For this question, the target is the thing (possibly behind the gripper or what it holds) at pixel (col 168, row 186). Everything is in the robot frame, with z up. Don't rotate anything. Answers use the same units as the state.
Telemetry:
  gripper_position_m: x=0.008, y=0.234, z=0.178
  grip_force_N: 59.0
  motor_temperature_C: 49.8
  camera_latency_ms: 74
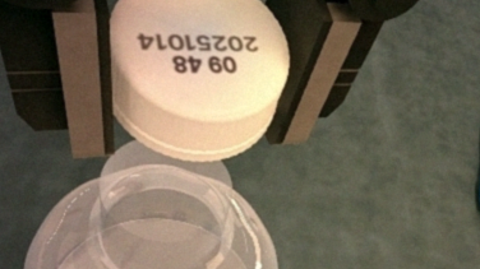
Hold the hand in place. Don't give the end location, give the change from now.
x=0.000, y=0.000, z=0.000

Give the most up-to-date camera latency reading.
74 ms
